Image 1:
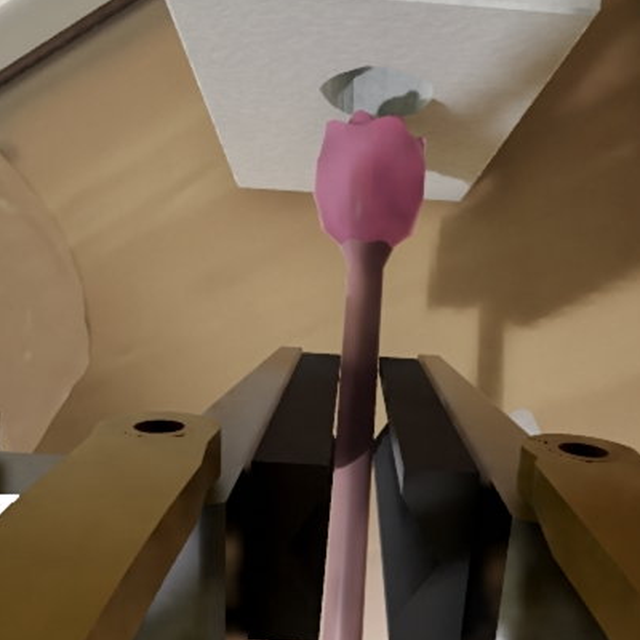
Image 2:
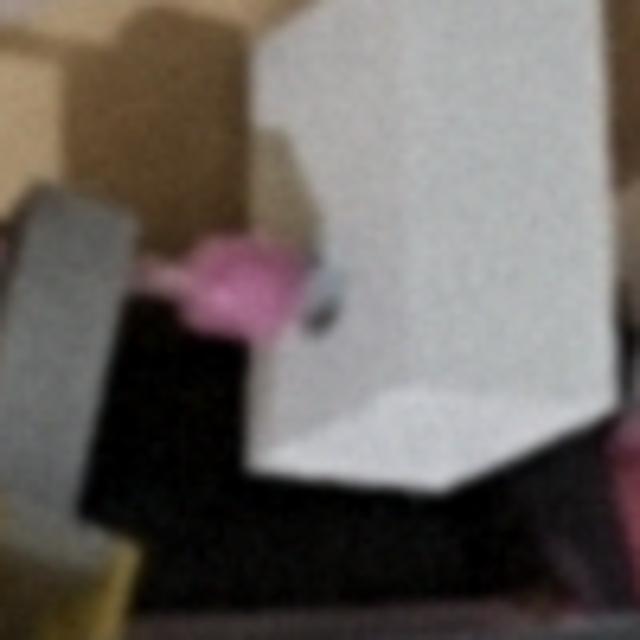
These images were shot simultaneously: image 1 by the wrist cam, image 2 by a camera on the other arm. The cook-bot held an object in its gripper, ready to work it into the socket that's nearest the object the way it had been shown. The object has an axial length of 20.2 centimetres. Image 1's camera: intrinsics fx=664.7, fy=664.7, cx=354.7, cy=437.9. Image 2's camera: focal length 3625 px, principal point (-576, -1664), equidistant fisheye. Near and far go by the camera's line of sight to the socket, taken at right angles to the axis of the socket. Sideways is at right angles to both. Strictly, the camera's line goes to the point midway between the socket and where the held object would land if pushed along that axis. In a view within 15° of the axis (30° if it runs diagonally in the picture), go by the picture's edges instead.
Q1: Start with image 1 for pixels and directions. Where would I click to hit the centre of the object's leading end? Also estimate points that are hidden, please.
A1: (374, 124)
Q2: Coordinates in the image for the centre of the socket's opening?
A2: (377, 94)
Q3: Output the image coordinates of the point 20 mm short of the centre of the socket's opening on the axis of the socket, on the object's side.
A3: (372, 203)
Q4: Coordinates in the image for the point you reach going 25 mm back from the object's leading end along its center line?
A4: (365, 262)
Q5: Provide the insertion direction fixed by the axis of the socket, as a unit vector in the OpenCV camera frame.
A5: [0.05, -1.00, -0.06]
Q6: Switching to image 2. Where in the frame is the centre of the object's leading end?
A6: (291, 296)
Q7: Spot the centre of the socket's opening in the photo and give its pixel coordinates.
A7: (321, 286)
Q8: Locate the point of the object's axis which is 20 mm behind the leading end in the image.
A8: (200, 283)
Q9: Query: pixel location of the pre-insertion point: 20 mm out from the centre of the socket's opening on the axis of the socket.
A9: (229, 273)
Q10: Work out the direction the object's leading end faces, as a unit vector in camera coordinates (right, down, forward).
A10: [0.94, 0.31, 0.12]
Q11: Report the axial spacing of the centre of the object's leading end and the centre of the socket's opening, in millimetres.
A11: 7
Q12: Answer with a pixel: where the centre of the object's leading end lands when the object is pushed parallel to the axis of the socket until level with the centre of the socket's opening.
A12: (322, 300)
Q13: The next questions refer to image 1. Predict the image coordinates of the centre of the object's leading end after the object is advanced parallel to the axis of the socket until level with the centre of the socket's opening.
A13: (376, 86)
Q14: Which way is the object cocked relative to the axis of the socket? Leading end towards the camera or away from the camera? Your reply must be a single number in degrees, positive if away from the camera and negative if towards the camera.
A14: 0
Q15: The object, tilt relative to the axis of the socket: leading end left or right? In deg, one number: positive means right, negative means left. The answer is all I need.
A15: 1
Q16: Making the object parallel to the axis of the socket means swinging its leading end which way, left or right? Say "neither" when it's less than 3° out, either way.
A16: neither
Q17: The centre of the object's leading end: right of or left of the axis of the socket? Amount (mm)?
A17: 0 mm
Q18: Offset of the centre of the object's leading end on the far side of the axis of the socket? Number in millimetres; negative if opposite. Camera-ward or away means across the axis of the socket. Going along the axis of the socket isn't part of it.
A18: -3
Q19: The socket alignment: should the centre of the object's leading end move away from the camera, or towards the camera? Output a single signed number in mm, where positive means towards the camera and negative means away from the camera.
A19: -3
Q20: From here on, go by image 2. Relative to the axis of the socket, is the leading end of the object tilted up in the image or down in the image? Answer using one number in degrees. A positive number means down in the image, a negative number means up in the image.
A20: 0
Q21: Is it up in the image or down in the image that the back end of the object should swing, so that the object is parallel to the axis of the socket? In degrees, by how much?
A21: 0°
